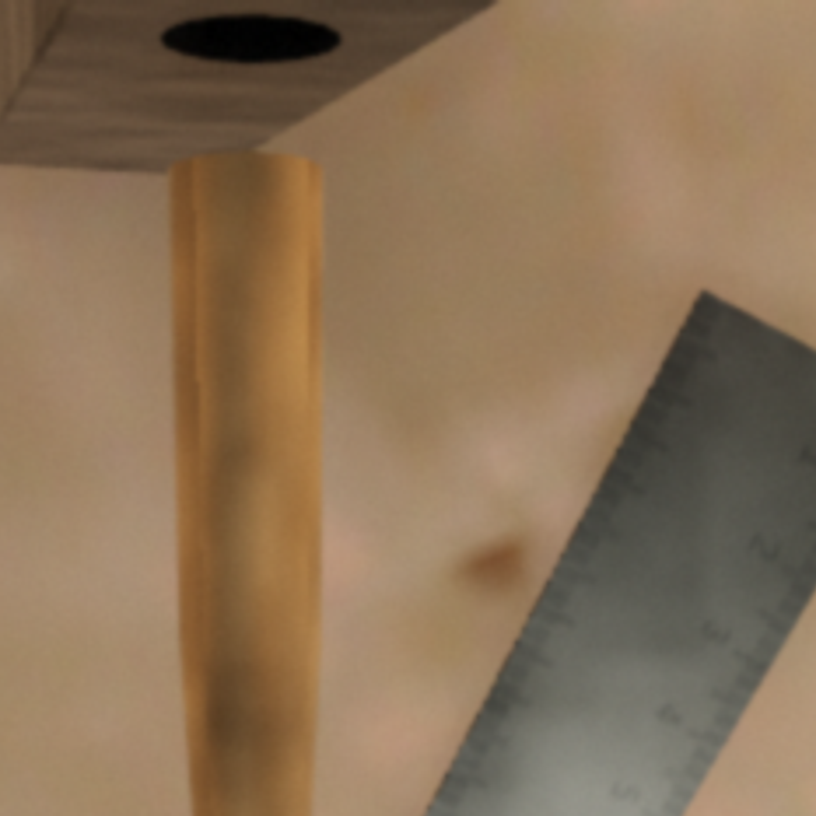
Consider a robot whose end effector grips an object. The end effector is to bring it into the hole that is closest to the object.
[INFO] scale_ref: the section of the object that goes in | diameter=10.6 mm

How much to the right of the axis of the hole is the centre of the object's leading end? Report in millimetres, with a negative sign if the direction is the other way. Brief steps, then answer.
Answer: Leading end at (245,171), hole at (251,40)
Gap along the axis ≈ 7.3 mm
Pushed straight in, it lands at (245,51)
Its miss has a component of 6.0 px to the left
Scale that way ≈ 15.1 px/mm
Offset = 6.0 / 15.1 = 0.4 mm
Final answer: -0.4

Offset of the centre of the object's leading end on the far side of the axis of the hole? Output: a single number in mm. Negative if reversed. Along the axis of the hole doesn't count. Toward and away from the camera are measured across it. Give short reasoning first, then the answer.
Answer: Leading end at (245,171), hole at (251,40)
Gap along the axis ≈ 7.3 mm
Pushed straight in, it lands at (245,51)
Its miss has a component of 11.1 px further from the camera
Scale that way ≈ 3.92 px/mm
Offset = 11.1 / 3.92 = 2.8 mm
Final answer: +2.8

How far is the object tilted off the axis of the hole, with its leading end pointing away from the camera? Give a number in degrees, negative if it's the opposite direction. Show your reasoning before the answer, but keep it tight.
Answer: Leading end at (245,171)
30 mm back along its center line: (250,611)
If it were straight, that would be at (246,608)
The difference has a component of 3.7 px nearer to the camera
At about 1.94 px/mm, that's 3.7 / 1.94 = 1.9 mm
Its rear end leans asin(1.9 / 30) = 4° that way, so its leading end points further from the camera
Final answer: +4
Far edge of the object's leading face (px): (245,189)
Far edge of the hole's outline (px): (251,63)
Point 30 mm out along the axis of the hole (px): (251,513)
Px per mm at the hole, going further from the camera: 4.0
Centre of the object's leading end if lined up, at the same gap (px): (251,164)
